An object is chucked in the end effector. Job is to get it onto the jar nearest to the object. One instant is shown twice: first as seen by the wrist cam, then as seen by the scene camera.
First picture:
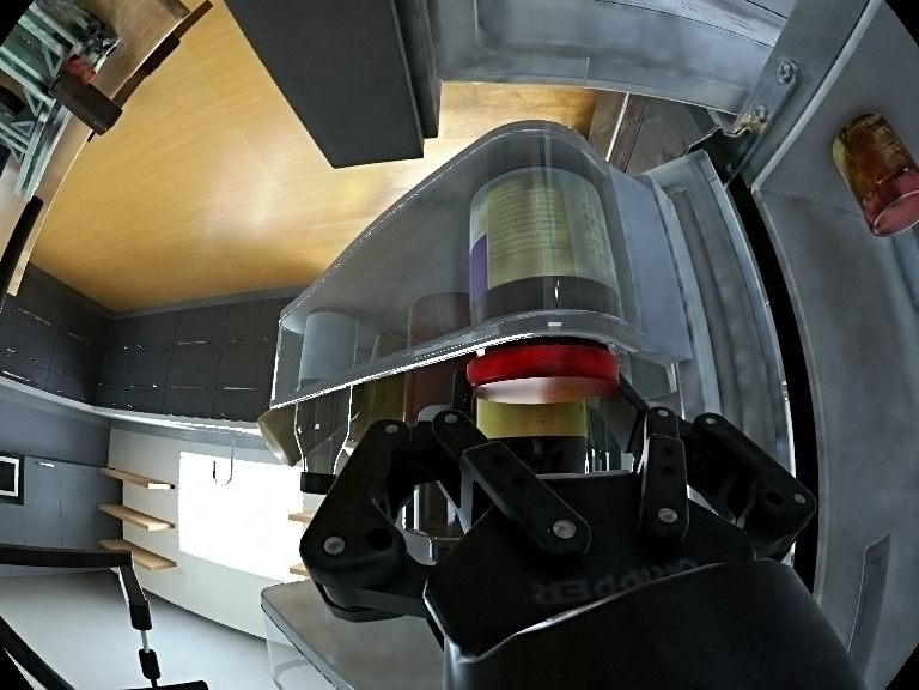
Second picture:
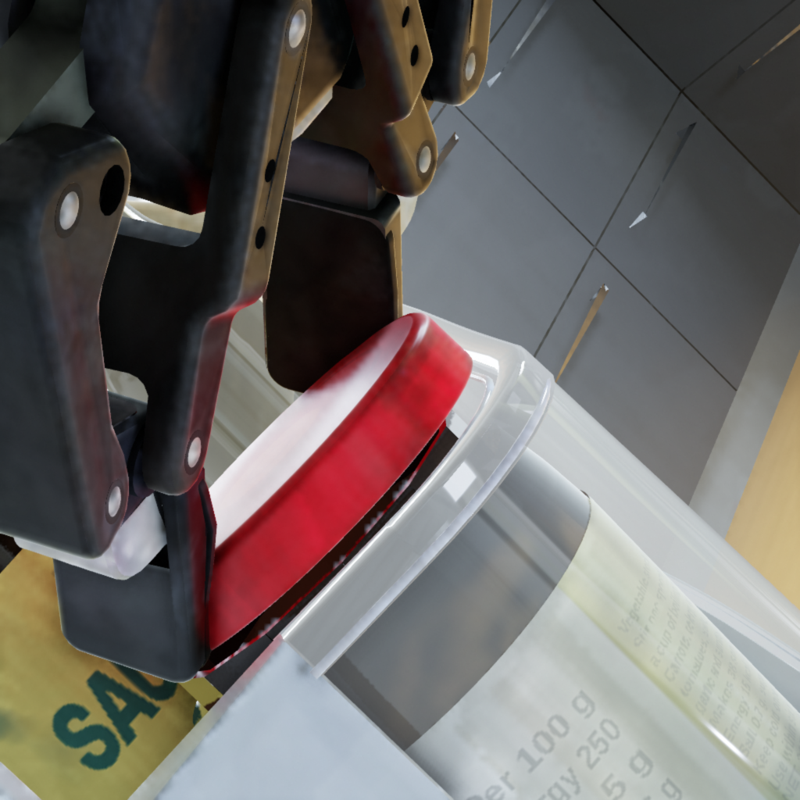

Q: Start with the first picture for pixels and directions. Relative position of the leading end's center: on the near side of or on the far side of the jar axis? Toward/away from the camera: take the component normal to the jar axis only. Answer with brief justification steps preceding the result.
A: The first picture: leading end at (542, 367), jar at (549, 364)
The second picture: leading end at (321, 509), jar at (310, 538)
Let g be the gap along the axis, d the offset away from the first picture's camera, and s the offset to the right in the first picture
s ≈ -3.0 mm
In the first picture it looks 0.8 mm out along the axis: 0.97 g + 0.25 d = 0.8
In the second picture it looks -4.4 mm across the axis (down is positive): 0.83 d + 0.56 s = -4.4
Solving: g = 1.7 mm, d = -3.3 mm
=> Near side
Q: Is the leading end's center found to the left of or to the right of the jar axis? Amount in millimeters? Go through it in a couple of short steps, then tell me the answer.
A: Leading end at (542, 367), jar at (549, 364)
Gap along the axis ≈ 1.7 mm
Pushed straight on, it lands at (542, 363)
Its miss has a component of 6.9 px left
Scale that way ≈ 2.32 px/mm
Offset = 6.9 / 2.32 = 3.0 mm
=> Left, 3.0 mm
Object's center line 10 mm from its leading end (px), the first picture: (543, 390)
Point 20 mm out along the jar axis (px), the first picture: (551, 410)
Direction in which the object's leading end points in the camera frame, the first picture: [0.02, -0.95, 0.30]
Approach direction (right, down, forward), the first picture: [0.00, -0.95, 0.31]
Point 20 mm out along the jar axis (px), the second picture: (213, 446)
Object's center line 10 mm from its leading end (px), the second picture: (274, 463)
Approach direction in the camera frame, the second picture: [0.71, 0.69, 0.16]
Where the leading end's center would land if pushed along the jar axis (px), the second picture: (329, 517)
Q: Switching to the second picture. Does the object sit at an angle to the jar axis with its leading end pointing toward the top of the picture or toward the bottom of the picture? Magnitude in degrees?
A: Down, 1°
